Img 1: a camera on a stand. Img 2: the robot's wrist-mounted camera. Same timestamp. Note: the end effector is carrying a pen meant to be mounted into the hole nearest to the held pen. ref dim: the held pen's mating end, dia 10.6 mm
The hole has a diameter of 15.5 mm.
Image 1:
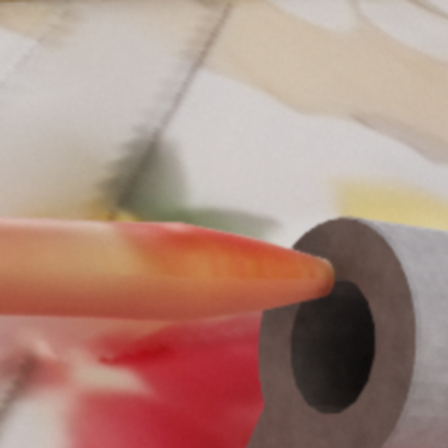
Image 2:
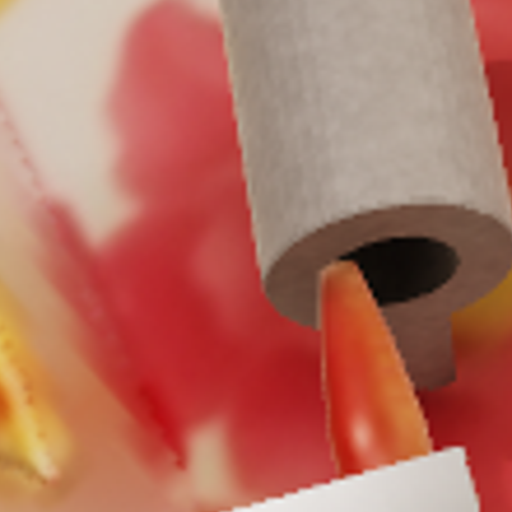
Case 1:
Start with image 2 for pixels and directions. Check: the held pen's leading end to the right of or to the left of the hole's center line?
left
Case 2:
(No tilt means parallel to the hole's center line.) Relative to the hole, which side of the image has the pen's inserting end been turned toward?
Left
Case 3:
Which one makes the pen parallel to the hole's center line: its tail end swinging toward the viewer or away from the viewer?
toward
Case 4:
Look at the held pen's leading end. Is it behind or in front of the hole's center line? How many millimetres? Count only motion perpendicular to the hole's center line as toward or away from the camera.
4.8 mm in front
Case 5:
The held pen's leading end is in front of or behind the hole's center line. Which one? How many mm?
4.8 mm in front
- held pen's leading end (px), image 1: [322, 278]
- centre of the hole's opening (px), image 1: [331, 344]
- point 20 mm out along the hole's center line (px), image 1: [182, 331]
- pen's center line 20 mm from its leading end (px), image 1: [176, 272]
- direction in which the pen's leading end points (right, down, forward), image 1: [0.85, 0.06, 0.53]
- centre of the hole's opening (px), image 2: [391, 272]
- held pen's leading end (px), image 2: [338, 271]
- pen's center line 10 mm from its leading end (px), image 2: [358, 351]
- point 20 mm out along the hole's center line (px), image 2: [419, 432]
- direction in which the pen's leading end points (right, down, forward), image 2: [-0.22, -0.94, 0.27]
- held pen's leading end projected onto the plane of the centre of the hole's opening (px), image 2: [336, 261]
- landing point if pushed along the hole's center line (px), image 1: [331, 279]
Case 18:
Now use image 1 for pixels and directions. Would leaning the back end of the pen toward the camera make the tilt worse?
Yes
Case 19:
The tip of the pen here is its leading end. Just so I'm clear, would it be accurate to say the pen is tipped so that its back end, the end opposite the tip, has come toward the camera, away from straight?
Yes
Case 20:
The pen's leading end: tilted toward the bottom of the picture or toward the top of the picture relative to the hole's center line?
up
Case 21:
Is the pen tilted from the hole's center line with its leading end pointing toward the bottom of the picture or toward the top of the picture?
up
